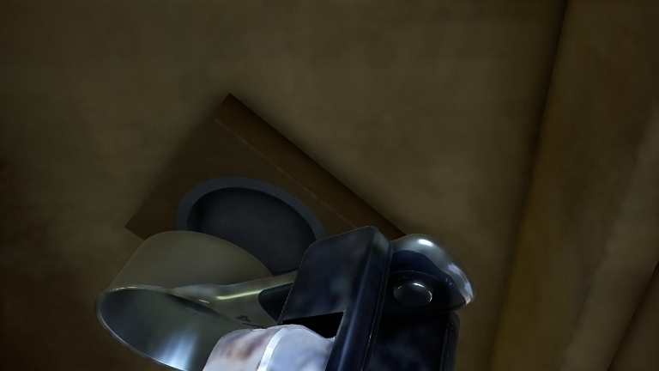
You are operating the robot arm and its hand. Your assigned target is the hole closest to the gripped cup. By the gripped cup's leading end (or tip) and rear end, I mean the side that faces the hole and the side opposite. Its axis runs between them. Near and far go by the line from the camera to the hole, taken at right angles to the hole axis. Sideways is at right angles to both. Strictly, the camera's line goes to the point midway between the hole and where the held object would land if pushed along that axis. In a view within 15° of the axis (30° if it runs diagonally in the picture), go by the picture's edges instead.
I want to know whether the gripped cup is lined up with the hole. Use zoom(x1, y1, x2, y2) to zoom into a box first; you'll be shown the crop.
zoom(100, 21, 450, 371)
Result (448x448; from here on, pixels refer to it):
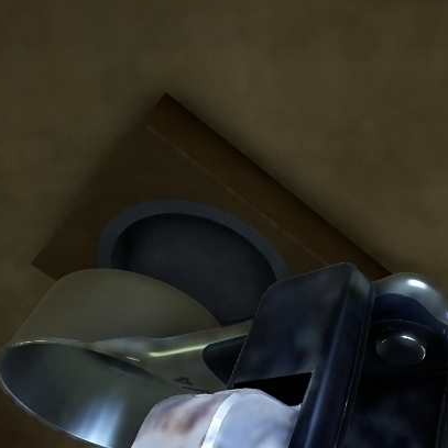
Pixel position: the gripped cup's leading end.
x=141, y=326
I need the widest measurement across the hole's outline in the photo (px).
174 px
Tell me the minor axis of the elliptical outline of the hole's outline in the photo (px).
118 px
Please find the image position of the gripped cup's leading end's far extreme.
x=124, y=365
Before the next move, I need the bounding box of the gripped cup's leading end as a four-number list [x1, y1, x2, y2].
[52, 265, 230, 377]
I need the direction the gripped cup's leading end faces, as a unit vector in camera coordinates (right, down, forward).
[0.20, -0.69, 0.70]
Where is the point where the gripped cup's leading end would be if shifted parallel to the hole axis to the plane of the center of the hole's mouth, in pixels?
x=173, y=264
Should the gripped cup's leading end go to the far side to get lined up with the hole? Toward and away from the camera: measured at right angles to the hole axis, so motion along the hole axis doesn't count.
yes
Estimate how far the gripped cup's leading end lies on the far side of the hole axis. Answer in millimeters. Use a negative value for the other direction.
-4
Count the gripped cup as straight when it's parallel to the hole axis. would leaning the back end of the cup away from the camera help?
no
